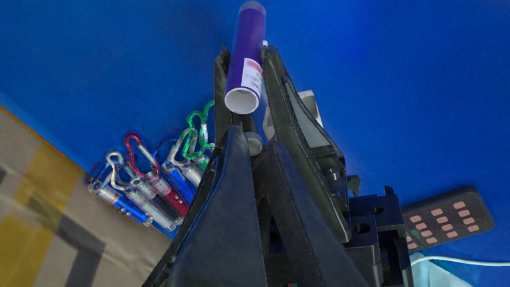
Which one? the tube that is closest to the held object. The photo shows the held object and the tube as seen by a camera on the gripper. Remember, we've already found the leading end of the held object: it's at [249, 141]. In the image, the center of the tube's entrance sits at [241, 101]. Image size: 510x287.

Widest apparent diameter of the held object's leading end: 26 px
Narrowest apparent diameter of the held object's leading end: 19 px
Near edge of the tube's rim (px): [242, 89]
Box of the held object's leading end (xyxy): [236, 131, 262, 150]
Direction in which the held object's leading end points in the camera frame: [-0.01, -0.68, 0.74]
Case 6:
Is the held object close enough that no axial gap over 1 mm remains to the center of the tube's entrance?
No
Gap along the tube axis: 16.7 mm
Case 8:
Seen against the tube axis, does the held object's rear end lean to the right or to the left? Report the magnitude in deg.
3° right
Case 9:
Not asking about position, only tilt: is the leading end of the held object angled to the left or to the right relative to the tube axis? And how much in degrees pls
3° left
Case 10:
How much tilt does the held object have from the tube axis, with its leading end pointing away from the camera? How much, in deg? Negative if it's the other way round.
3
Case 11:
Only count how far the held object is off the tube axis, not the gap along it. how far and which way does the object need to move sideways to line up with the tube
4.0 mm left
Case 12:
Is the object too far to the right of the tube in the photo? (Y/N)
Y
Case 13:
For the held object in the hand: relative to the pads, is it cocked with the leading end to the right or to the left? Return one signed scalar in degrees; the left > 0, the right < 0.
0
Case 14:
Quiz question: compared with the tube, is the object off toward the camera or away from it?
Away from it
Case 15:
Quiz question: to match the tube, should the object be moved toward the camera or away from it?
Toward it
